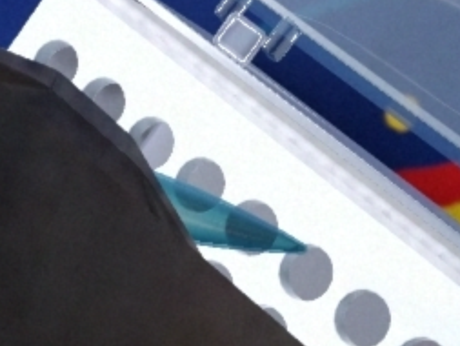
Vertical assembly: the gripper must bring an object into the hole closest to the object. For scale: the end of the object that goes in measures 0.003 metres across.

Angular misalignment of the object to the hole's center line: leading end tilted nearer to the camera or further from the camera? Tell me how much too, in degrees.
Further, 0.4 degrees
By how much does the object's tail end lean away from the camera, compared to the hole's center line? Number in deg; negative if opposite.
-0.4
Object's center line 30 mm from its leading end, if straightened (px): [209, 220]
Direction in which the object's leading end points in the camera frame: [0.37, 0.13, 0.92]
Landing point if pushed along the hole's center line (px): [308, 250]
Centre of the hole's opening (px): [306, 272]
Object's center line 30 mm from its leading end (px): [211, 221]
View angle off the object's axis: 21.7 degrees
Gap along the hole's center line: 2 mm
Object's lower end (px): [302, 248]
